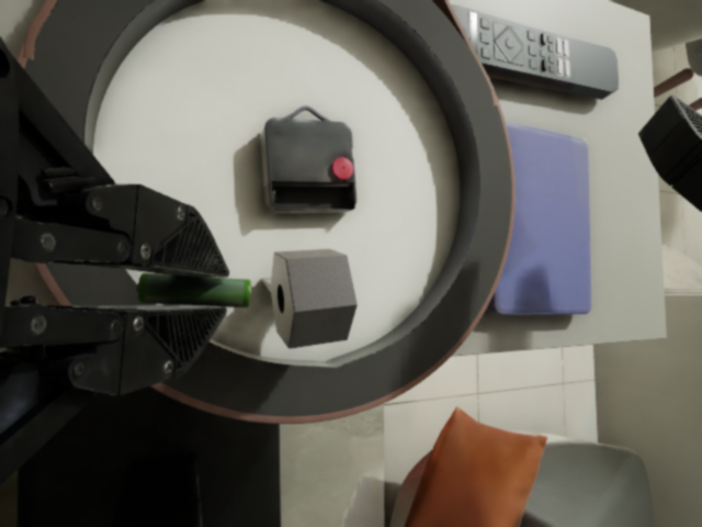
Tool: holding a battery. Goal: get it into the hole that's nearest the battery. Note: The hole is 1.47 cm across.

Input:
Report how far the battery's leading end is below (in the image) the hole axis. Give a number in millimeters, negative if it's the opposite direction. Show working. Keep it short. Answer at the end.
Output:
Leading end at [250, 293], hole at [280, 298]
Gap along the axis ≈ 14.7 mm
Pushed straight in, it lands at [280, 290]
Its miss has a component of 7.9 px toward the top of the picture
Scale that way ≈ 1.99 px/mm
Offset = 7.9 / 1.99 = 4.0 mm
Final answer: -4.0

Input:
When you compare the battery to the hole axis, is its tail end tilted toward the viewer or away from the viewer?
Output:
Away
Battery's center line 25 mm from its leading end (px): [196, 290]
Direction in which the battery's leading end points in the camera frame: [0.96, 0.07, 0.26]
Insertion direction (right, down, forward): [0.92, -0.07, 0.38]
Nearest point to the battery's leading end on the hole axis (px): [251, 301]
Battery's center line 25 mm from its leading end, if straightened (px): [196, 298]
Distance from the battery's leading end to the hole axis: 4.0 mm
